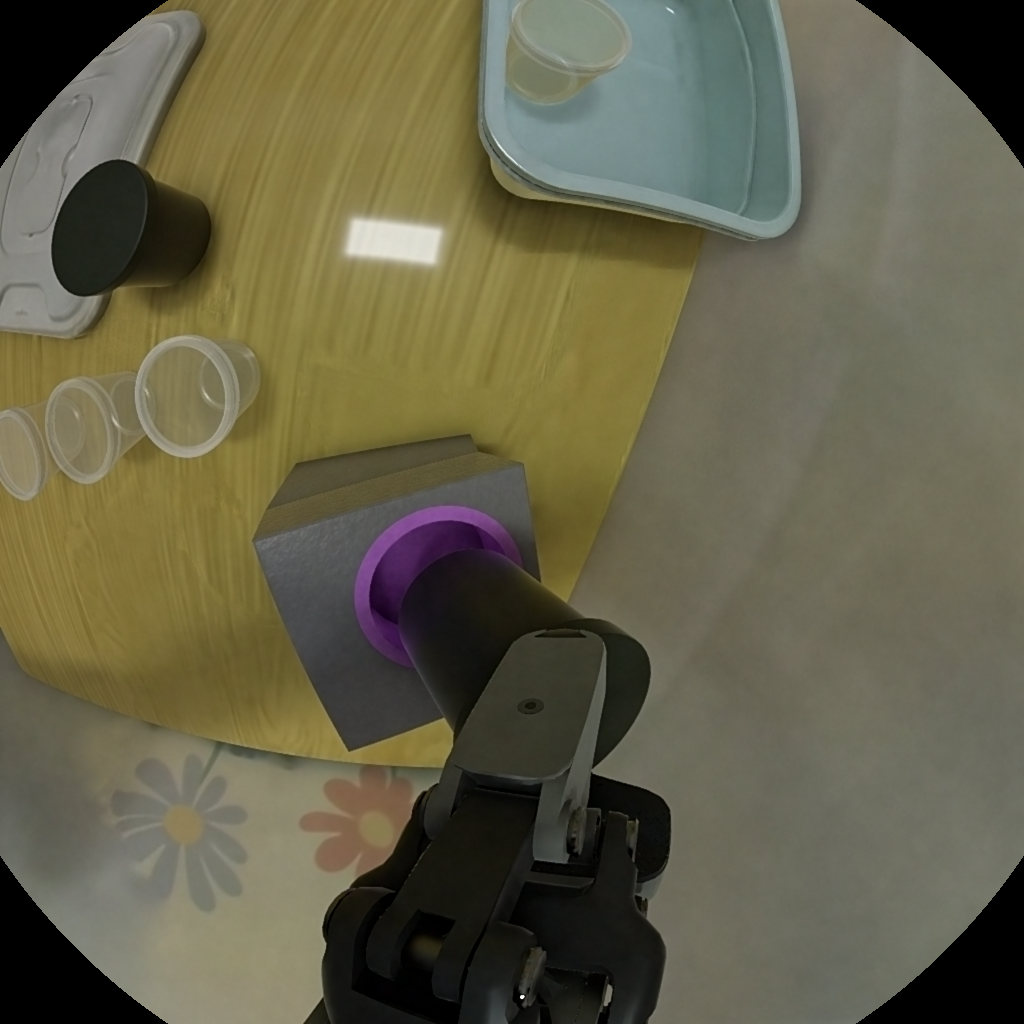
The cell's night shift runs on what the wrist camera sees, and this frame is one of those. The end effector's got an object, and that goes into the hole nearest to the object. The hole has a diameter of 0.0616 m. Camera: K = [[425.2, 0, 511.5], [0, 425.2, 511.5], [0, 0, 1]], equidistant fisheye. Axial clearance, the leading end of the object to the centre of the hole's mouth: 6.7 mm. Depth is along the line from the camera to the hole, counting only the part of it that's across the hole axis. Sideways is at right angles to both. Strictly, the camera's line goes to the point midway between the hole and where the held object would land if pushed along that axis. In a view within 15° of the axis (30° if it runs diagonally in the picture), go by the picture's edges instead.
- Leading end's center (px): (463, 610)
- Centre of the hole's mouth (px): (443, 593)
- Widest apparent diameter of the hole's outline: 149 px
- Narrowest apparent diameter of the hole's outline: 131 px
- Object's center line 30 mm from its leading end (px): (497, 649)
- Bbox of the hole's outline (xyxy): [369, 520, 511, 658]
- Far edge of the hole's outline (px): (482, 640)
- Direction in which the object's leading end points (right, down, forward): [-0.49, -0.28, 0.83]
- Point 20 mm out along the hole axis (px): (460, 614)
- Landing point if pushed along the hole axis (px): (457, 603)
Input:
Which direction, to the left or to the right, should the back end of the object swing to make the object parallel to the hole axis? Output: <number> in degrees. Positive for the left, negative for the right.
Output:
0
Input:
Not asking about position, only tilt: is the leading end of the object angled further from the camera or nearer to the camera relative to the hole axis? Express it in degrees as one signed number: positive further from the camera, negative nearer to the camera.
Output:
-5
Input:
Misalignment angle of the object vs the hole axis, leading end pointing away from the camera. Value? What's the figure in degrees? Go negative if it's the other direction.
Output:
-5
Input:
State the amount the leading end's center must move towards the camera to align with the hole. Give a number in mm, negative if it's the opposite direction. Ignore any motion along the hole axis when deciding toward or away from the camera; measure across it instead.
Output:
8
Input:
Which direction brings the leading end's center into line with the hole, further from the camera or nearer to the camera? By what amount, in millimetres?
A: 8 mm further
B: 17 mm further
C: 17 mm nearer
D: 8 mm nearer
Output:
D
